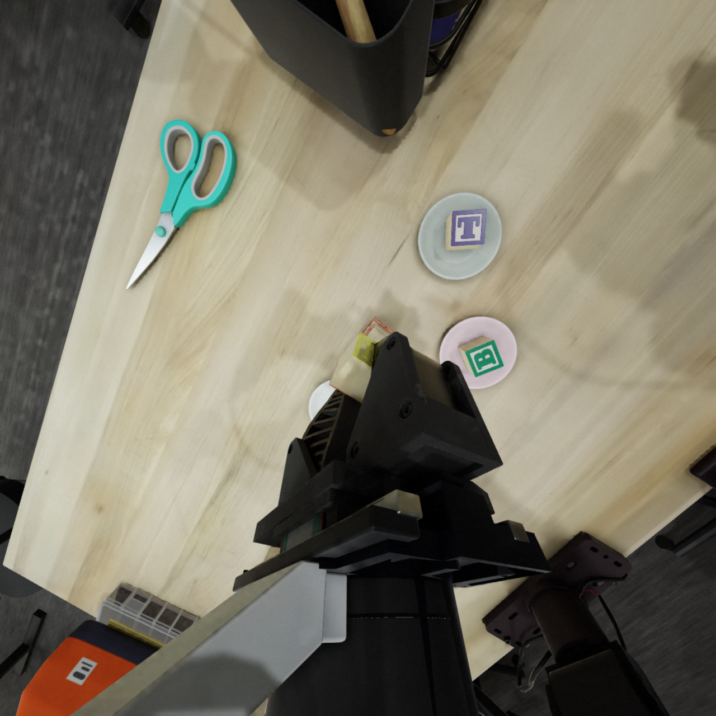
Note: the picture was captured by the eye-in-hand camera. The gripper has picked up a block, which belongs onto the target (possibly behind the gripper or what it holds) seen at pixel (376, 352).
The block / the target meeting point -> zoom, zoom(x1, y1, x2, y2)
zoom(290, 300, 420, 430)
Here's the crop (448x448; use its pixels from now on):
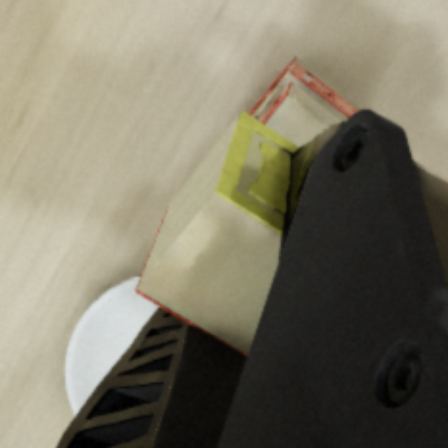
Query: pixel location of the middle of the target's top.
(296, 180)
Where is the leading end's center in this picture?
(260, 196)
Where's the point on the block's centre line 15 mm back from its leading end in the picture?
(250, 238)
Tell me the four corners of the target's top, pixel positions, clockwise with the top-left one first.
(285, 92), (386, 173), (306, 264), (209, 186)
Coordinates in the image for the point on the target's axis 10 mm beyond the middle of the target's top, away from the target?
(294, 189)
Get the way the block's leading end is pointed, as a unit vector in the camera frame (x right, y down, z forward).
[0.16, -0.56, 0.81]
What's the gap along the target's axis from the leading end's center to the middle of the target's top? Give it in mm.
Hard to tell when looking along the axis: about 23 to 45 mm. A look from the side would help.
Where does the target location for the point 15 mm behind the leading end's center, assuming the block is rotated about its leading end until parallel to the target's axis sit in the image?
(254, 213)
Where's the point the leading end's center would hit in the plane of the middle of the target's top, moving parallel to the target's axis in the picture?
(269, 172)
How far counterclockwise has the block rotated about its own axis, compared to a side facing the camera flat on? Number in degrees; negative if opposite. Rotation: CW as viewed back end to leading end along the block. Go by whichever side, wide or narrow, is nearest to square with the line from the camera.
-22
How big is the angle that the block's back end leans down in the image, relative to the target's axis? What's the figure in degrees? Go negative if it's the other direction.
21
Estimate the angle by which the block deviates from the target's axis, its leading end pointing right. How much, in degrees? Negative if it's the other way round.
4
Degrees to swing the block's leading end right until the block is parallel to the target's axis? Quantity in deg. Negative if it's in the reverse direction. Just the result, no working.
-4
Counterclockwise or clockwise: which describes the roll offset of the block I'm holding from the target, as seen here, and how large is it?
Counterclockwise, 3°.
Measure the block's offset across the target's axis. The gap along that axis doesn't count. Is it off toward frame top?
Yes
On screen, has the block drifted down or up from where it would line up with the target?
Up
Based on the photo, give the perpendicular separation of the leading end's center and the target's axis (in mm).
7
